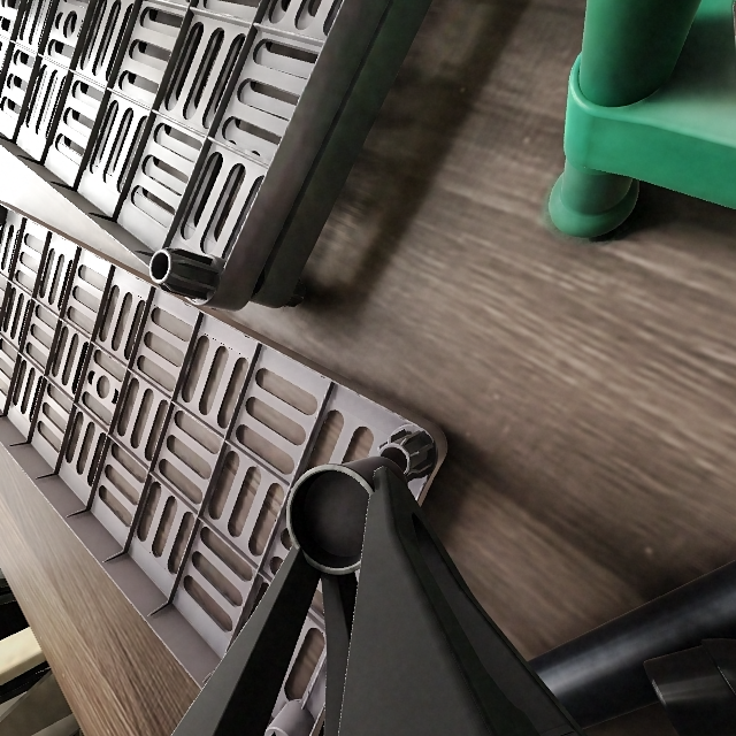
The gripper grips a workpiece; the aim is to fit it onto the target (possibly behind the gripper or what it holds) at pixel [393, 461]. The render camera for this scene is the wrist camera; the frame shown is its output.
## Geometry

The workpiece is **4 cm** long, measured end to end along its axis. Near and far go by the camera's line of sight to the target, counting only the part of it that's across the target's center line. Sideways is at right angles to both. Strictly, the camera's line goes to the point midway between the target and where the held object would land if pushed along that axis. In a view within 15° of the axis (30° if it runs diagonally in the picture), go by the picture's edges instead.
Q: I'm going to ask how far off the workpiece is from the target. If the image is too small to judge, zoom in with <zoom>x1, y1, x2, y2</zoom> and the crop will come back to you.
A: <zoom>280, 390, 460, 570</zoom>
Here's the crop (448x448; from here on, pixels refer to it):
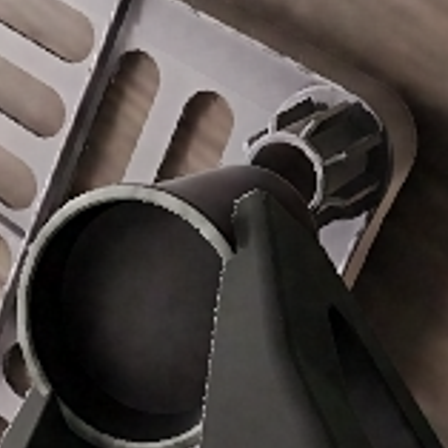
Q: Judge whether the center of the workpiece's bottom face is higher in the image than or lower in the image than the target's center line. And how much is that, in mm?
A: lower, 5.4 mm
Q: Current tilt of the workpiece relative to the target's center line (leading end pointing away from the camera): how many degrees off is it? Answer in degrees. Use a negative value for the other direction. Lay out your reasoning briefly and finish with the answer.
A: If it were straight, the workpiece would be seen about 29° from end-on
It's seen about 21° from end-on
Its tail end leans 29 - 21 = 8° toward the camera, so its leading end points away from the camera
=> 8
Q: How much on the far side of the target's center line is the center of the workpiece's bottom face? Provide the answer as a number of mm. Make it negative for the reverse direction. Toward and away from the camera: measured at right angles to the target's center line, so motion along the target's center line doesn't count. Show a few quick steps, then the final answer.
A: Leading end at (246, 241), target at (283, 178)
Gap along the axis ≈ 10.9 mm
Pushed straight on, it lands at (275, 223)
Its miss has a component of 28.3 px away from the camera
Scale that way ≈ 5.72 px/mm
Offset = 28.3 / 5.72 = 4.9 mm
=> 4.9
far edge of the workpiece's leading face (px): (184, 276)
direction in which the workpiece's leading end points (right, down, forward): [0.33, 0.10, 0.94]
